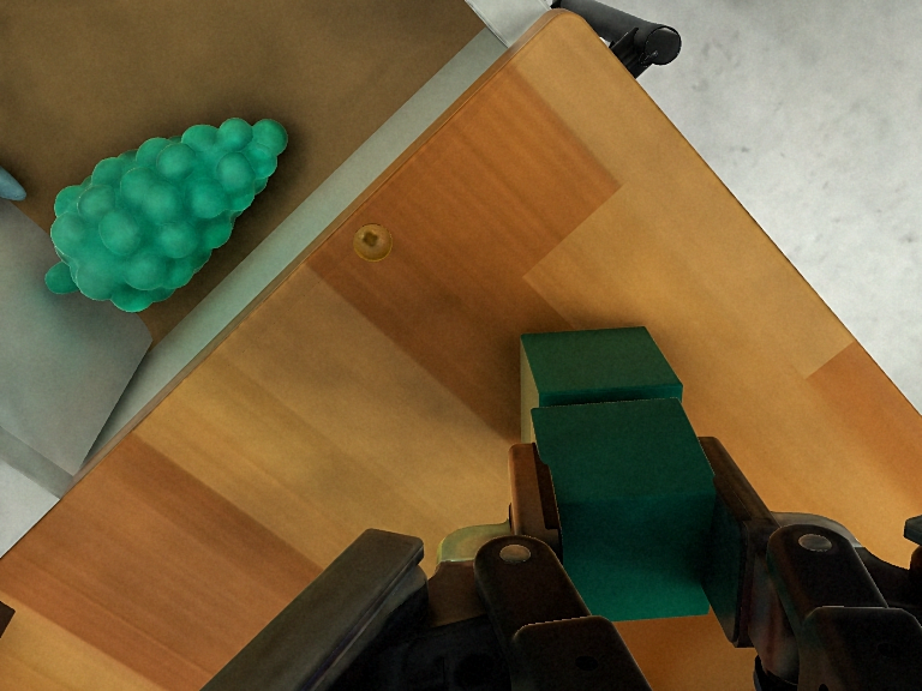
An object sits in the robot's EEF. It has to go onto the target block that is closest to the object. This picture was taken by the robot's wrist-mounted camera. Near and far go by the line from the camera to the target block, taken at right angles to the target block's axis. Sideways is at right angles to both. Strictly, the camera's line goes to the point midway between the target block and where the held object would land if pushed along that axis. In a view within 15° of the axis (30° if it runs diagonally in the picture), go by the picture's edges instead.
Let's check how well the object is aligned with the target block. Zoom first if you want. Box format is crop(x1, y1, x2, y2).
crop(450, 330, 730, 610)
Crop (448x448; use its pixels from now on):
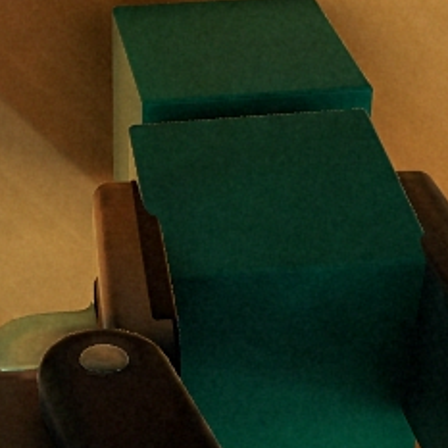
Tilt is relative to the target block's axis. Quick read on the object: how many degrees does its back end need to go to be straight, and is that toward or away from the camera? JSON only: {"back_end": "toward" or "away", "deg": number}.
{"back_end": "toward", "deg": 3.3}
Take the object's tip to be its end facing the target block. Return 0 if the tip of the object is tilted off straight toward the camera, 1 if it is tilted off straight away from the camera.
0
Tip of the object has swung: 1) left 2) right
2
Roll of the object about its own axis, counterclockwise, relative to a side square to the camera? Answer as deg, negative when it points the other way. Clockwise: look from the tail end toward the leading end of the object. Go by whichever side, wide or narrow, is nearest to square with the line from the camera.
-14.6
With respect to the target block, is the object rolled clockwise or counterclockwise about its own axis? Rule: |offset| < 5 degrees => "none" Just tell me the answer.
none
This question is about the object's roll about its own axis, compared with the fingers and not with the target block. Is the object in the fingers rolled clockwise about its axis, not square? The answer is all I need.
No
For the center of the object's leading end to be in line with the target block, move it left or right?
Right
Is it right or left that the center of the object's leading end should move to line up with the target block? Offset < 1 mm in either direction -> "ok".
Right
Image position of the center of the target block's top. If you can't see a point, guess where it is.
(254, 193)
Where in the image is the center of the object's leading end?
(244, 210)
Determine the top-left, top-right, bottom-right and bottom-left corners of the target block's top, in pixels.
(143, 100), (375, 87), (357, 280), (140, 294)
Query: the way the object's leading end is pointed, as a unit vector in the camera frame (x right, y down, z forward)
[-0.04, -0.49, 0.87]
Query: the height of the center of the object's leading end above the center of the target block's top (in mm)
3.6
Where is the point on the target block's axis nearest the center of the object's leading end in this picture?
(261, 208)
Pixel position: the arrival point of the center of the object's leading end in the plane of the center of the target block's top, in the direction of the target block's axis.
(238, 195)
